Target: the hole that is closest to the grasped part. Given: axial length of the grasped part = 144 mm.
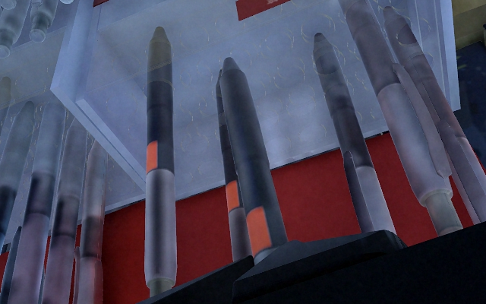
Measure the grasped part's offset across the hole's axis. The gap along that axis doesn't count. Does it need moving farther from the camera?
Yes.

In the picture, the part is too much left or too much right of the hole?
Too much left

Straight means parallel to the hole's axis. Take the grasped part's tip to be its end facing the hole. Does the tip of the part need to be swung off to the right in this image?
Yes.
